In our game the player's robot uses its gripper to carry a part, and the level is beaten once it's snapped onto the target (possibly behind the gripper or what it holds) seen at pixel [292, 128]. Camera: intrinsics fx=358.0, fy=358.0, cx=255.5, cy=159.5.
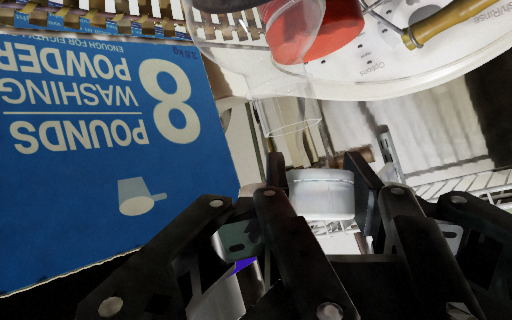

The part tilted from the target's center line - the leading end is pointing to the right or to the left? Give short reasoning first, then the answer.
Leading end at x=317, y=174
10 mm back along its center line: x=317, y=197
If it were straight, that would be at x=323, y=196
The difference has a component of 5.9 px to the left
At about 2.34 px/mm, that's 5.9 / 2.34 = 2.5 mm
Its back end leans asin(2.5 / 10) = 14° that way, so its leading end points to the right
So: Right
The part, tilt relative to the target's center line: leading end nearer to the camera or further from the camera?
Further
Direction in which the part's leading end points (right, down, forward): [0.00, -0.98, 0.20]
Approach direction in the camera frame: [-0.27, -0.96, 0.08]
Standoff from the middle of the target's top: 22.0 mm
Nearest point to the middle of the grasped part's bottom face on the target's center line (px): x=307, y=177
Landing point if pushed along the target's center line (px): x=302, y=126
